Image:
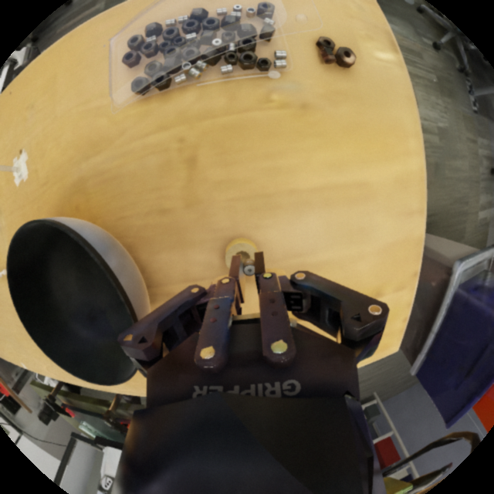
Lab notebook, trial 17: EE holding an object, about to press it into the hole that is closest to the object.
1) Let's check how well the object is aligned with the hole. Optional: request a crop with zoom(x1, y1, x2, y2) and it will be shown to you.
zoom(190, 200, 290, 300)
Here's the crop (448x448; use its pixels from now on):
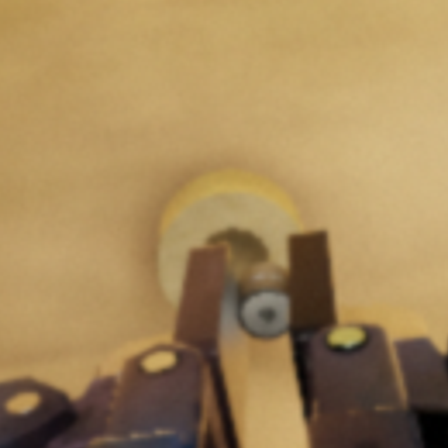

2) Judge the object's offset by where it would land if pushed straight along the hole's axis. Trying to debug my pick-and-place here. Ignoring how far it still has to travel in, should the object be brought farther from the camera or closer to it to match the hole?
Farther

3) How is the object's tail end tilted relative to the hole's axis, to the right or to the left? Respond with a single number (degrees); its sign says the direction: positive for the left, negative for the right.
3
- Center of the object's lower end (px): (266, 287)
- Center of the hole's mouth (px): (233, 264)
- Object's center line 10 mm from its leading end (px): (267, 314)
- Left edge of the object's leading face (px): (237, 290)
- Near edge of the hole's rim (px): (228, 229)
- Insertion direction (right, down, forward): [-0.05, -0.32, 0.95]
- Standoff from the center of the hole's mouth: 0.0228 m
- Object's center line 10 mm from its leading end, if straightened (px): (270, 310)
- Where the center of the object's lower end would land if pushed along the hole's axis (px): (259, 243)
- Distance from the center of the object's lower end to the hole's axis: 0.0070 m
